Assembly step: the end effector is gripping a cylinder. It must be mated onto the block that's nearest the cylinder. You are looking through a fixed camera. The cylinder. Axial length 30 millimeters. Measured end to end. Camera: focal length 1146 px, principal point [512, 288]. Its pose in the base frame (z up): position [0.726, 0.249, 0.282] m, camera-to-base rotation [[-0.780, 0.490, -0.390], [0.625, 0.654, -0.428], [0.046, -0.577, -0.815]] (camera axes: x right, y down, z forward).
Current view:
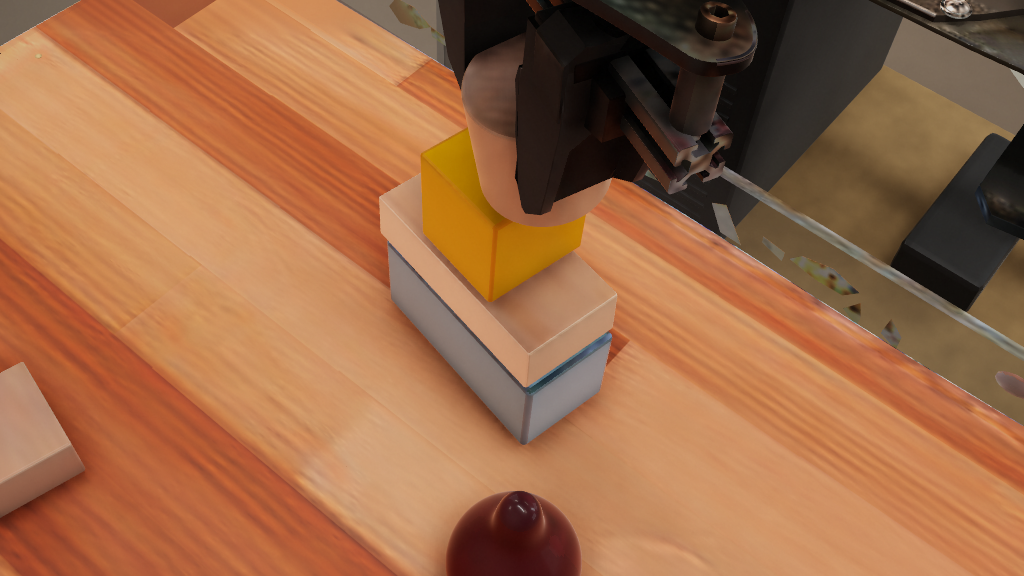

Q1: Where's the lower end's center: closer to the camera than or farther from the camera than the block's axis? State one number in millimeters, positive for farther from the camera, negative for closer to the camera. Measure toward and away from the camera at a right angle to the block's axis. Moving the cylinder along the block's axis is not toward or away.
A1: -8
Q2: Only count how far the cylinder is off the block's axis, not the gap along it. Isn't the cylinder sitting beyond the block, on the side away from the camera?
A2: No
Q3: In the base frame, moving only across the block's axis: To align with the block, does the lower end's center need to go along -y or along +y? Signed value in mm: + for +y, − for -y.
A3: -12
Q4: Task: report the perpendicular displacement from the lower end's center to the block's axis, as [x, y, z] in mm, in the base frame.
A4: [1.4, -11.6, 0.0]
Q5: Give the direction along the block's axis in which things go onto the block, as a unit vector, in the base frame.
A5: [0.00, 0.00, -1.00]
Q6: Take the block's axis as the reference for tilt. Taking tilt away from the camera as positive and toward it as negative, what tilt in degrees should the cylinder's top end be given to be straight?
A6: +5°
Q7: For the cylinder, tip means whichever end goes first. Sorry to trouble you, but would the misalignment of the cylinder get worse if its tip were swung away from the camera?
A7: Yes
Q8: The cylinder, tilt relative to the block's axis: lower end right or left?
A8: Right
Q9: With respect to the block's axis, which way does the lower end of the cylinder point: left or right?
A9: Right
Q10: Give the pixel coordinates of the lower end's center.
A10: [546, 173]
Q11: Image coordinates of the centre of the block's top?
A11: [507, 160]
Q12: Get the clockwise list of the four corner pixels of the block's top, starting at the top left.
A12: [417, 152], [517, 96], [596, 168], [495, 230]
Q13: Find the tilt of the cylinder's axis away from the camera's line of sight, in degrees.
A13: 37
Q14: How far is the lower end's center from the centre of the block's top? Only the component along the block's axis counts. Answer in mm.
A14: 5 mm
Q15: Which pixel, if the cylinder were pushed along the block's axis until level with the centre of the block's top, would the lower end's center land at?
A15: [544, 189]
